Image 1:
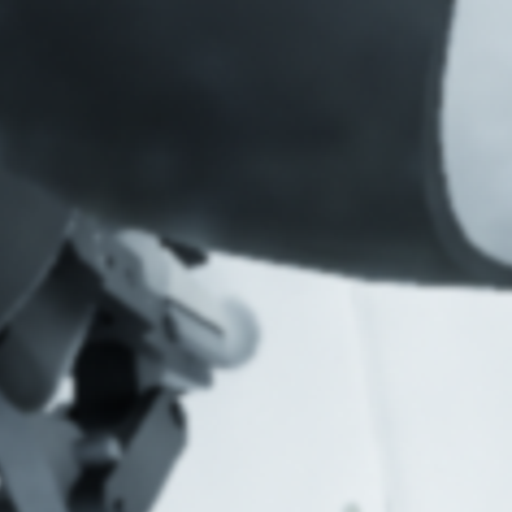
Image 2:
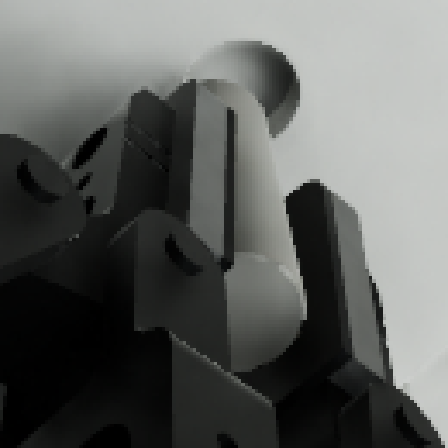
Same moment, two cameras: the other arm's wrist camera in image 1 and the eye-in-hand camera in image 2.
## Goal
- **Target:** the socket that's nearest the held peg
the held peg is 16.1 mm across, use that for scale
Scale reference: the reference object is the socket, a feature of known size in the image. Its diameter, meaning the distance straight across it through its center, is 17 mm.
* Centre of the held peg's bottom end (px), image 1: x=196, y=327
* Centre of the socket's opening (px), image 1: x=223, y=331
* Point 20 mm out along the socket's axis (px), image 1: x=203, y=310
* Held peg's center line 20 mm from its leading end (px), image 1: x=173, y=305
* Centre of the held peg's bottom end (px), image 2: x=211, y=129
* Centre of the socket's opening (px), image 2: x=240, y=95
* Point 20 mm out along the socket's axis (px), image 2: x=254, y=156
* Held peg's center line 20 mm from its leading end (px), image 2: x=220, y=194
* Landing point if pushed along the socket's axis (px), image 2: x=209, y=119
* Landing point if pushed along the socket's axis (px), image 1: x=199, y=330

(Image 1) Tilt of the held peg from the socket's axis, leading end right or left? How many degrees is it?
1° right
